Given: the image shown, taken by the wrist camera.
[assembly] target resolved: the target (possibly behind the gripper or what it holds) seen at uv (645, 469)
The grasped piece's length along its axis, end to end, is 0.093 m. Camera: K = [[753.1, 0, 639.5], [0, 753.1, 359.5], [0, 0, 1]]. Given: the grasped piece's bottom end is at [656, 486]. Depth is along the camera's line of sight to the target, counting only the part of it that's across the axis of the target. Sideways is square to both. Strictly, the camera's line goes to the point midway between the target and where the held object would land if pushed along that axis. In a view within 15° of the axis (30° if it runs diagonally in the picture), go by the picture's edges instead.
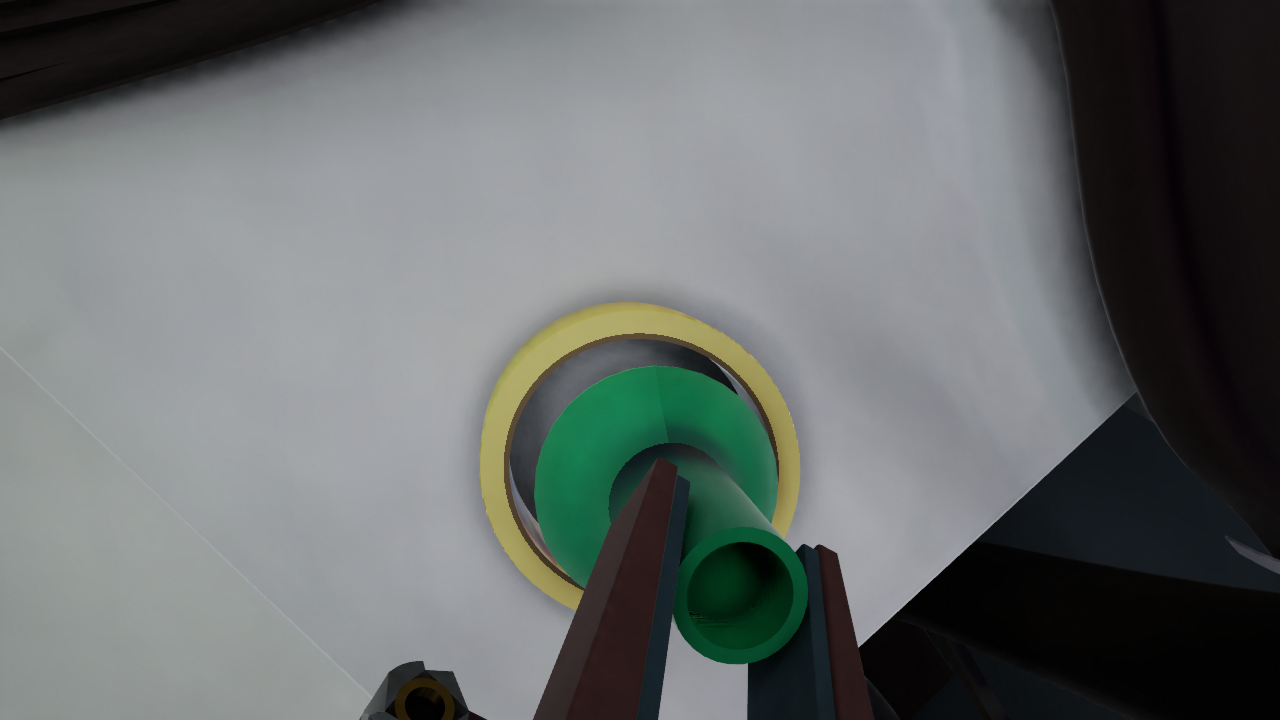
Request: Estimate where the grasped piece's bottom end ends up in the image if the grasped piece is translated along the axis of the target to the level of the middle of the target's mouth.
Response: [654, 481]
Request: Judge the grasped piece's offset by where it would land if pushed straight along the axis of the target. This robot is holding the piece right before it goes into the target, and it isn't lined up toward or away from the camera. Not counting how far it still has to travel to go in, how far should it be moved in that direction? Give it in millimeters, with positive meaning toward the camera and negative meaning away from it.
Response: +4.5 mm
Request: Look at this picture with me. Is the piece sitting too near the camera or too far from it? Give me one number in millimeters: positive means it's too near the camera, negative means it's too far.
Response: -4.5 mm
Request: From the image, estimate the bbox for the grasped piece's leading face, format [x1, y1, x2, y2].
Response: [535, 366, 774, 605]
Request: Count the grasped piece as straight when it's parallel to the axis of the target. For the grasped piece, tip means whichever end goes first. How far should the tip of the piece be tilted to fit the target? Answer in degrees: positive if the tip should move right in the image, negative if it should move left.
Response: +2°
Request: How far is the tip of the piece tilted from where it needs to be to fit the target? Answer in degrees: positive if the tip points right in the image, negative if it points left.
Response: -2°
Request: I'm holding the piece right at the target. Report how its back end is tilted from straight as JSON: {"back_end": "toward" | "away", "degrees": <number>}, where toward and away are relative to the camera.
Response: {"back_end": "toward", "degrees": 2}
